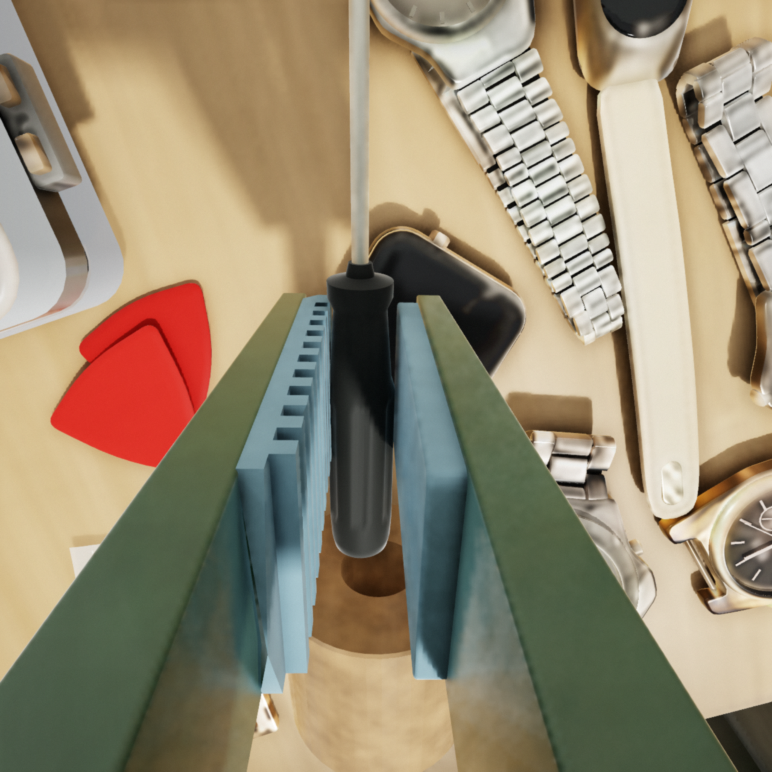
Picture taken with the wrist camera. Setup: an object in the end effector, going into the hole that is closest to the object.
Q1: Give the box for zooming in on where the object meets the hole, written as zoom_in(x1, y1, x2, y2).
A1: zoom_in(130, 320, 520, 710)
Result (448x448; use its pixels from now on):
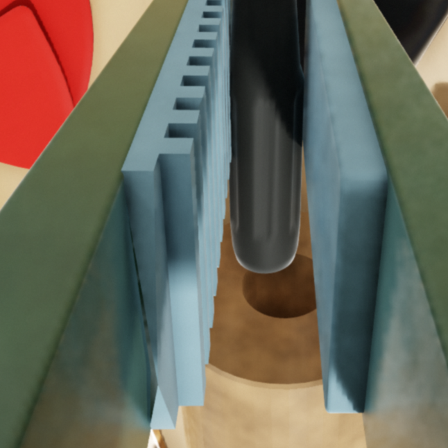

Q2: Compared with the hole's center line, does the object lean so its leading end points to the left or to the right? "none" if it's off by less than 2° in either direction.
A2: none

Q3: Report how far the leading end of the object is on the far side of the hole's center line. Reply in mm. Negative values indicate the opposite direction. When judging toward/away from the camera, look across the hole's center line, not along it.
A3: -4.9

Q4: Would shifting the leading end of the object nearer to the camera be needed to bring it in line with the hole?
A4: No

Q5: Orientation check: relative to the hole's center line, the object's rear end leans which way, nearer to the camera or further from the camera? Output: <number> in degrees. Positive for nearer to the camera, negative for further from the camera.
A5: 1.1
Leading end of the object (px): (265, 256)
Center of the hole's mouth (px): (285, 283)
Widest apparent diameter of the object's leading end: 61 px
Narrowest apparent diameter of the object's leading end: 44 px
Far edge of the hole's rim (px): (284, 252)
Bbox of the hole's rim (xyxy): [241, 253, 329, 318]
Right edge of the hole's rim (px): (329, 282)
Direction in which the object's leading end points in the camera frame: [-0.02, 0.89, 0.46]
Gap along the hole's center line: 10.6 mm
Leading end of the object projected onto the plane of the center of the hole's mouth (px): (267, 306)
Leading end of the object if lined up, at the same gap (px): (285, 234)
